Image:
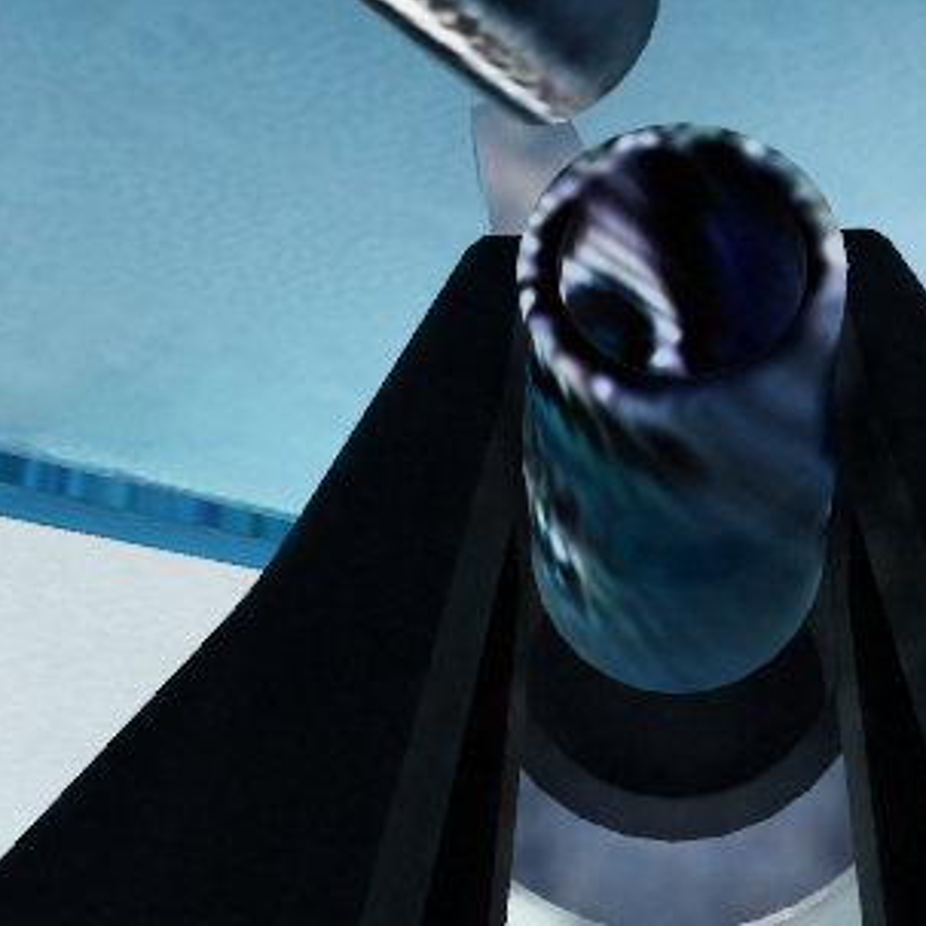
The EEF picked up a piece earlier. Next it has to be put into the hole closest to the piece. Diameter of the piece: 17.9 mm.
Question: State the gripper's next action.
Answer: Shift the piece 2.3 mm away from the viewer. Then push it straight in.
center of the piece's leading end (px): (678, 541)
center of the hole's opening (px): (676, 611)
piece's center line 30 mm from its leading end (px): (682, 283)
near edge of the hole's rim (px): (668, 799)
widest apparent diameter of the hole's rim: 352 px
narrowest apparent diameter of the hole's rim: 336 px
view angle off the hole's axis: 20 degrees
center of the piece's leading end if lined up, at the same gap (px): (681, 504)
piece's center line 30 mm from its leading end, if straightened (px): (689, 298)
